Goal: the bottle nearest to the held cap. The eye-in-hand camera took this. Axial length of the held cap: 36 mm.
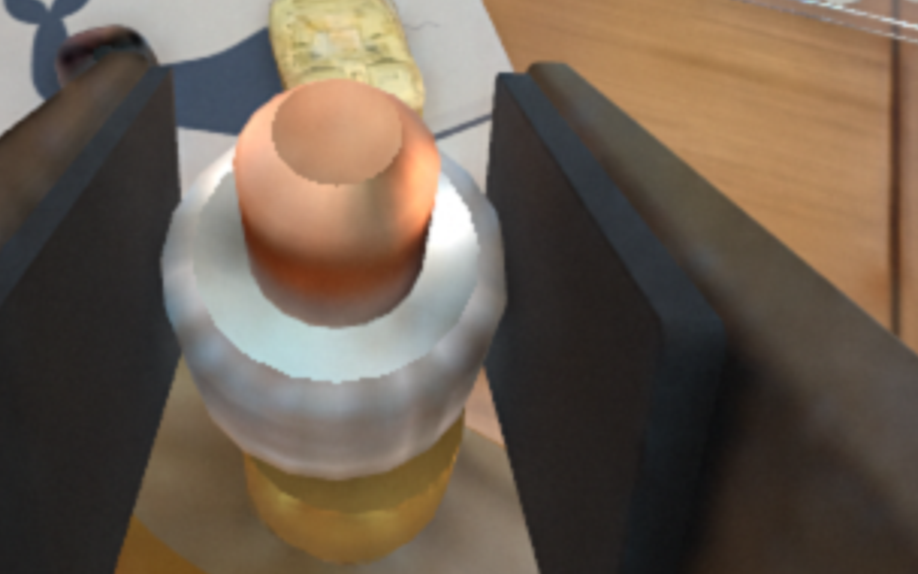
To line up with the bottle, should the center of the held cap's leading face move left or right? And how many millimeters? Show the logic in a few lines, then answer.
Lower end at x=335, y=335, bottle at x=351, y=403
Gap along the axis ≈ 7.1 mm
Pushed straight on, it lands at x=334, y=368
Its miss has a component of 19.5 px left
Scale that way ≈ 9.02 px/mm
Offset = 19.5 / 9.02 = 2.2 mm
Answer: 2.2 mm right
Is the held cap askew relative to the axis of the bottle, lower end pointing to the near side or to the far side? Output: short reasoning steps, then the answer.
If it were straight, the held cap would be seen about 31° from end-on
It's seen about 24° from end-on
Its upper end leans 31 - 24 = 7° to the near side, so its lower end points to the far side
Answer: Far side
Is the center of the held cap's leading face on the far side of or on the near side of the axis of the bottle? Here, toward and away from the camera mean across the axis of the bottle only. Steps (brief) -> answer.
Lower end at x=335, y=335, bottle at x=351, y=403
Gap along the axis ≈ 7.1 mm
Pushed straight on, it lands at x=334, y=368
Its miss has a component of 34.5 px to the far side
Scale that way ≈ 8.0 px/mm
Offset = 34.5 / 8.0 = 4.3 mm
Answer: Far side
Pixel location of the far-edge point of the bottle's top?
x=356, y=307
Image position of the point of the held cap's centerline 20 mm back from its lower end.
x=336, y=242
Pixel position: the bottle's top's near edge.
x=346, y=515
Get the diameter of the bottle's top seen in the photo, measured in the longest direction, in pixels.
229
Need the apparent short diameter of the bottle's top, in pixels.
205
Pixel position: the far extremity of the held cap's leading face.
x=343, y=209
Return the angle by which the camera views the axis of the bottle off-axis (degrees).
27
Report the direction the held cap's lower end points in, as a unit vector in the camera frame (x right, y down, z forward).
[-0.03, 0.45, 0.89]
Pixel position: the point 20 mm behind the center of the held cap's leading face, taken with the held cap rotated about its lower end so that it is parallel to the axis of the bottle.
x=340, y=216
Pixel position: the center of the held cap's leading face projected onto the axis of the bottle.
x=354, y=371
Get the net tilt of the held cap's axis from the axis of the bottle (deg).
8
